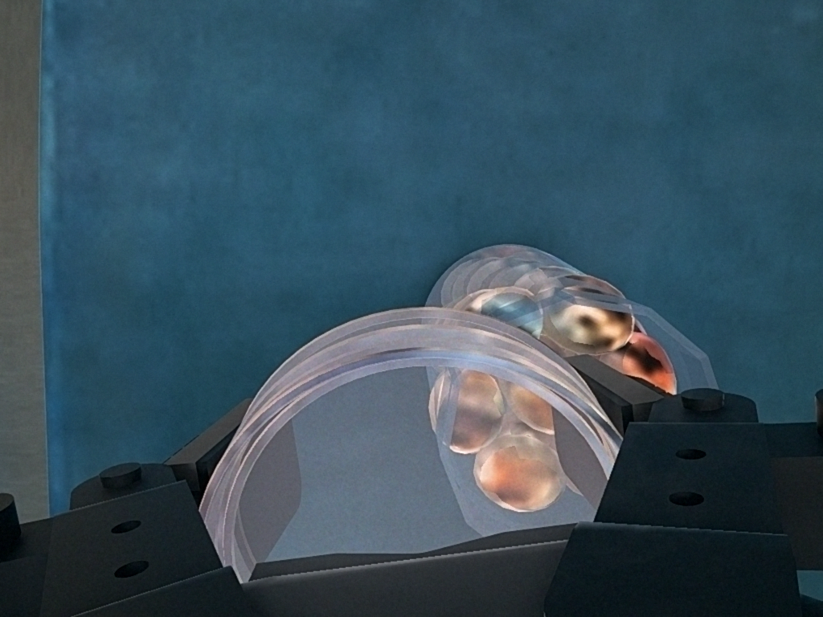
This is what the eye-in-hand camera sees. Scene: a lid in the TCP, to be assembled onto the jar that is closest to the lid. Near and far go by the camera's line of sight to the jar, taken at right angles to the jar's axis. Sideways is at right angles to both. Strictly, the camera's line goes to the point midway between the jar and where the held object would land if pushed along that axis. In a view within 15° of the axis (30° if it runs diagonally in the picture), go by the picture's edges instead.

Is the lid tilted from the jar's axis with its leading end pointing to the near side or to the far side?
Near side
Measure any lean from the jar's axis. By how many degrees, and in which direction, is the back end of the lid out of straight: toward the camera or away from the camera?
6°, away from the camera
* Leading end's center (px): (424, 494)
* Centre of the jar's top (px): (585, 440)
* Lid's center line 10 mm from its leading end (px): (428, 533)
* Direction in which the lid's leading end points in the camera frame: [-0.03, -0.24, 0.97]
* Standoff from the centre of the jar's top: 18 mm
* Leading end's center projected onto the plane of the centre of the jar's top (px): (420, 451)
